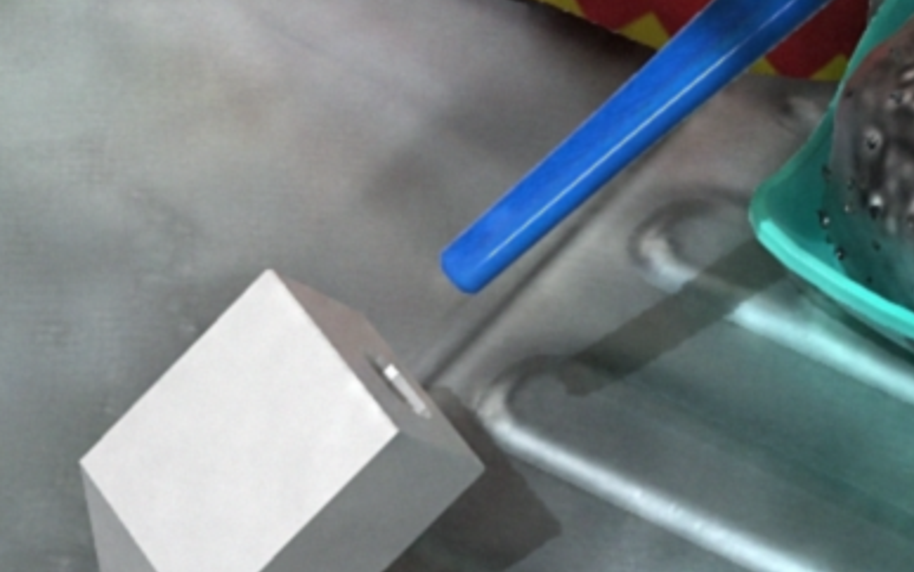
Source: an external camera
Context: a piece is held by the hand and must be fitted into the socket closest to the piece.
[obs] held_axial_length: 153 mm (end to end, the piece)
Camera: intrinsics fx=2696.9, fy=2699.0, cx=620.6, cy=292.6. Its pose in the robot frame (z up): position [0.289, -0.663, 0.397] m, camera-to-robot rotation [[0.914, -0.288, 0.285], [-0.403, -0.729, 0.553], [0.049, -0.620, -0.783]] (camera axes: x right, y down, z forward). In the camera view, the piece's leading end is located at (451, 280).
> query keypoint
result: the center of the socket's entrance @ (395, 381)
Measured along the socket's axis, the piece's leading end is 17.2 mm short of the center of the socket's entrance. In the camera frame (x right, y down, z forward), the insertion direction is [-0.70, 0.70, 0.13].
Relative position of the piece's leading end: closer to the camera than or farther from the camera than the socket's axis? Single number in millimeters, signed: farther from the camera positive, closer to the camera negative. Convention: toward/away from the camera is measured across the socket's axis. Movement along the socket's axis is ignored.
2
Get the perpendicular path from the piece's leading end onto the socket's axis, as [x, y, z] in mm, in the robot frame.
[1.5, -5.1, -0.7]
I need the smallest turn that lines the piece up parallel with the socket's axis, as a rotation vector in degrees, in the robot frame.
[1, -7, 0]
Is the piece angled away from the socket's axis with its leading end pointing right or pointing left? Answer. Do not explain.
Left
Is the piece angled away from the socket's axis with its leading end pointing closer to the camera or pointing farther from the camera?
Closer
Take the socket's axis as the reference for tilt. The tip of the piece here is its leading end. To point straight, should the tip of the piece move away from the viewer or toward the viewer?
away
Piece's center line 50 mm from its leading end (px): (691, 66)
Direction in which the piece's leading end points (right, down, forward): [-0.75, 0.66, 0.03]
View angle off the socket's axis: 78°
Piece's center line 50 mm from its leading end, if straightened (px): (677, 52)
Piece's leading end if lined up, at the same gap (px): (472, 304)
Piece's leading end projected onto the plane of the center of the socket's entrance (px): (374, 357)
